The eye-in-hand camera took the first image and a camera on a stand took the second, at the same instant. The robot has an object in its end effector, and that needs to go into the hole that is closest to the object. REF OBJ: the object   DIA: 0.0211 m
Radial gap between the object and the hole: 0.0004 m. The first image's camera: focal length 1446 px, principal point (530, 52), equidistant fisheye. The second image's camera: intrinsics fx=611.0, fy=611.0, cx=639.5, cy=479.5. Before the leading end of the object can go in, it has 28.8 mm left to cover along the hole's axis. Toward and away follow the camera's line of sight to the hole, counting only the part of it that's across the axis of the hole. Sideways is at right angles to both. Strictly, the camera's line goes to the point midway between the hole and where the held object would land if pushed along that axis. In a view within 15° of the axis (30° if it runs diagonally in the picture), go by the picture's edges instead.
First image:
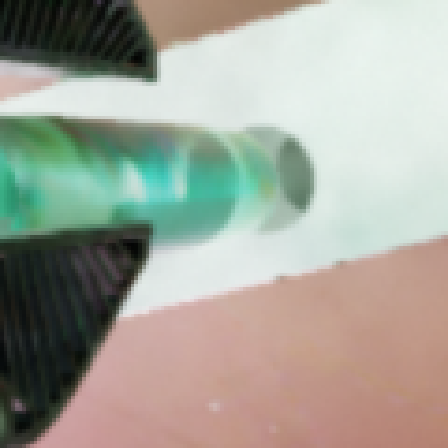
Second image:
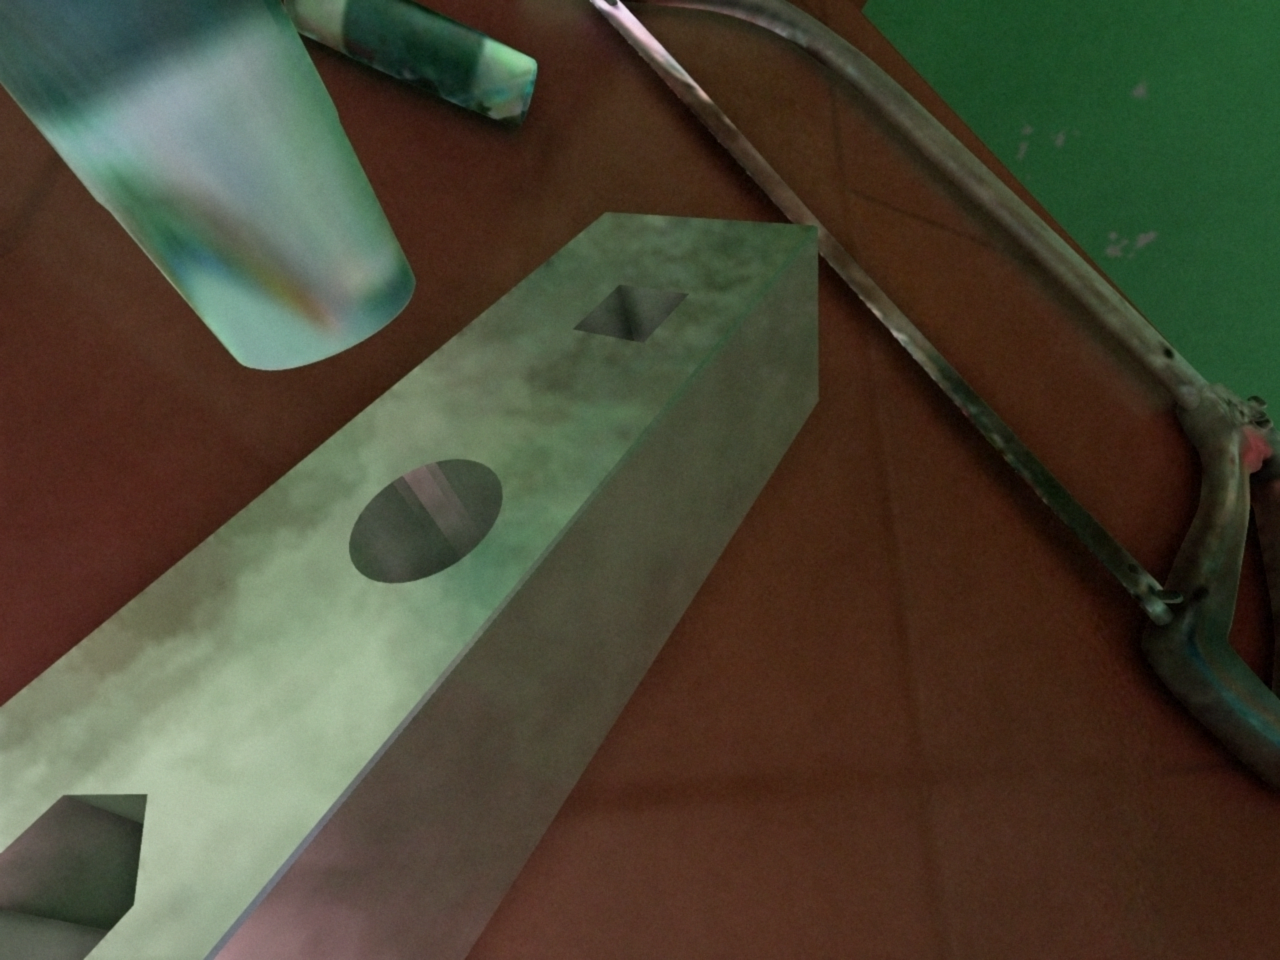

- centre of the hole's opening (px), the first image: (263, 179)
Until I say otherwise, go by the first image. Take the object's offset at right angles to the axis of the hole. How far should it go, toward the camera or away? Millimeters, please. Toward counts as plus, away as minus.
-3.9 mm
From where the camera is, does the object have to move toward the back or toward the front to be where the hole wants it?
back
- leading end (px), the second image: (331, 319)
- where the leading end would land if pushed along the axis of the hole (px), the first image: (280, 176)
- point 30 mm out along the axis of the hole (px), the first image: (207, 189)
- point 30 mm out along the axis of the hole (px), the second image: (293, 329)
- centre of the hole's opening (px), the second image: (426, 515)
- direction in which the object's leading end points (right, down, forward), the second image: [0.23, 0.70, 0.67]
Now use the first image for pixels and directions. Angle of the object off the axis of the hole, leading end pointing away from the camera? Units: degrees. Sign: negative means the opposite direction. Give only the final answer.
+1
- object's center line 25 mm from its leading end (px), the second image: (152, 43)
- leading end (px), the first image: (229, 185)
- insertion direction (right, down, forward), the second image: [0.21, 0.68, 0.70]
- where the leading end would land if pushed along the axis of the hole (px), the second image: (446, 496)
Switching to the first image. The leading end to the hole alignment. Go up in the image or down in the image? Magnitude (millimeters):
down, 0.1 mm
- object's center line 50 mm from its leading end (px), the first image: (110, 190)
